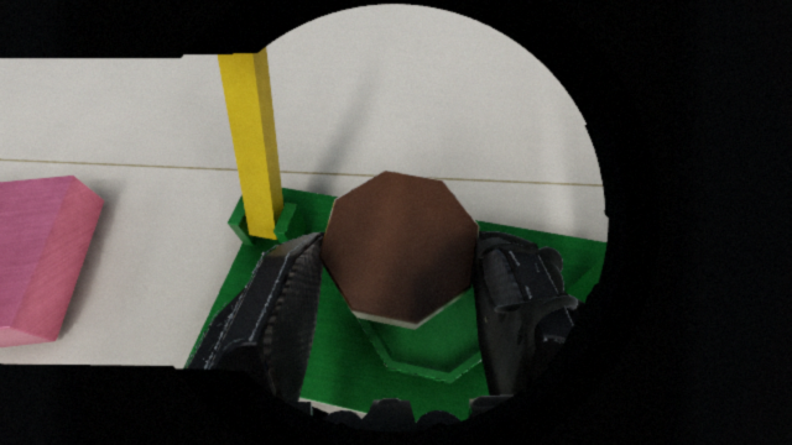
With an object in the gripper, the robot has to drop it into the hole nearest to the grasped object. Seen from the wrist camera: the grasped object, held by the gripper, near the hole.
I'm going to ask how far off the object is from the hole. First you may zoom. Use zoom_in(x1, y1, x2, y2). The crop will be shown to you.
zoom_in(260, 100, 580, 420)
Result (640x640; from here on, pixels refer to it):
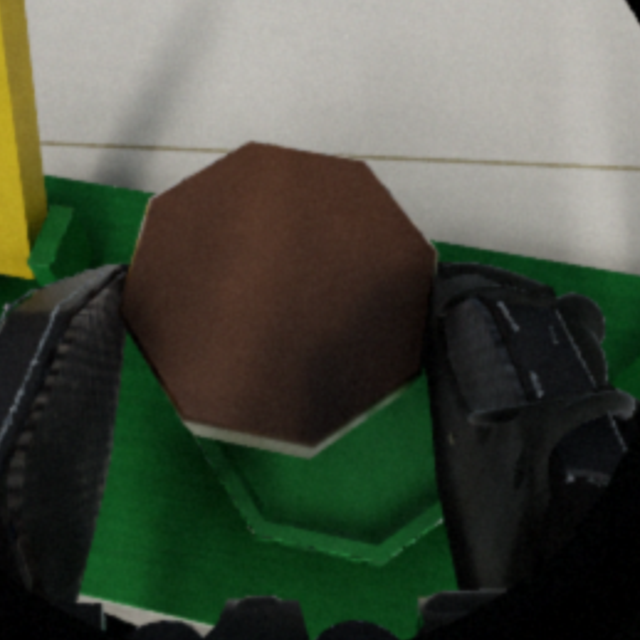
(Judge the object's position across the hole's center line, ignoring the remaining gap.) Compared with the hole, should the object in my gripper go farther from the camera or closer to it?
It should go closer to the camera.
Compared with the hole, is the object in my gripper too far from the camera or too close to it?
It's too far from the camera.
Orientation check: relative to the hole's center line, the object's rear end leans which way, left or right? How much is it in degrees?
Right, 1.6 deg
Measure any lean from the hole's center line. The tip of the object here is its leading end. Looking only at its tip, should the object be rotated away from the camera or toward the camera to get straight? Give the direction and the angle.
Toward the camera, 9.9°
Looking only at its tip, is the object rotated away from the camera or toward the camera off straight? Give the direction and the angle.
Away from the camera, 9.9°
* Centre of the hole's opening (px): x=342, y=401
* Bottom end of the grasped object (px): x=279, y=313
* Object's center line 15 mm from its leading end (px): x=279, y=286
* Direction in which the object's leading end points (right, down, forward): [0.01, 0.35, 0.94]
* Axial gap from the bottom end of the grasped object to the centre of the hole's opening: 25 mm
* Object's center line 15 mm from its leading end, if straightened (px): x=278, y=270
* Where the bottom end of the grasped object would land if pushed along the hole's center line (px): x=279, y=369
